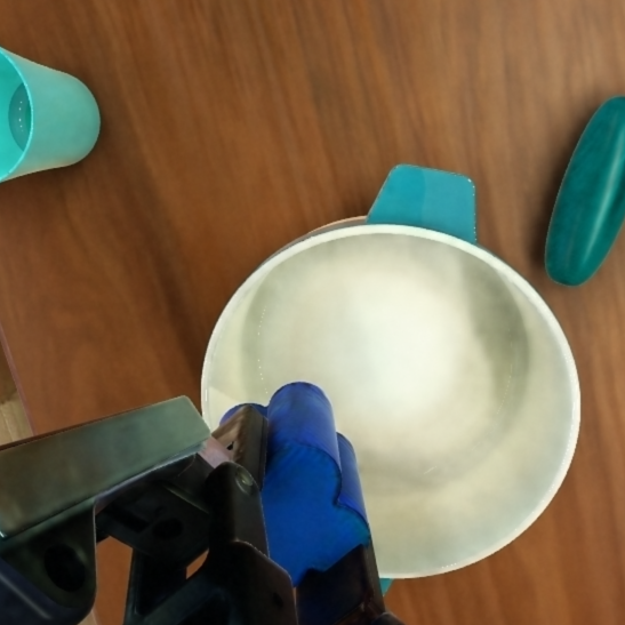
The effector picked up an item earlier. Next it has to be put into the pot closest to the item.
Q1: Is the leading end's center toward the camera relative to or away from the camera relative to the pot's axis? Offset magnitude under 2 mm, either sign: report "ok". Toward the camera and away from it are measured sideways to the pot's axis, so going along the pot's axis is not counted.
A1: away
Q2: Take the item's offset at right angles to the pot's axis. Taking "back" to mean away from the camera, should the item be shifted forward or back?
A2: forward
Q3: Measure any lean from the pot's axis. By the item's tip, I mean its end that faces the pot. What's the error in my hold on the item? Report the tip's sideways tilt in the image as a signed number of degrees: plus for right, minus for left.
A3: -6°
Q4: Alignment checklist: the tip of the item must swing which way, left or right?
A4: right
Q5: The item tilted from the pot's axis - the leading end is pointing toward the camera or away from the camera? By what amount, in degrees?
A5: toward, 1°
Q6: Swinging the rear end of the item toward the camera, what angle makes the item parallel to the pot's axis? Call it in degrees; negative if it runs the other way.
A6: 1
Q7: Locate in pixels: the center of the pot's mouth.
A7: x=382, y=411
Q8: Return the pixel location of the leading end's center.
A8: x=286, y=445
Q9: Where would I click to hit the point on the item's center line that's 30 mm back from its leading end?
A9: x=285, y=500
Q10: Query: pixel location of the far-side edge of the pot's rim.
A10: x=363, y=570
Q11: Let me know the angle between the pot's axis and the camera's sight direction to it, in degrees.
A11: 24°
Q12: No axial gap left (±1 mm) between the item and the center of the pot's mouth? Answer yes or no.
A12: no
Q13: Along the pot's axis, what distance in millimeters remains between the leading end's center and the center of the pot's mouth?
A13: 18.6 mm
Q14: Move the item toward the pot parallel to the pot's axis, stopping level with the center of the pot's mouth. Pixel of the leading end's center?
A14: x=293, y=419
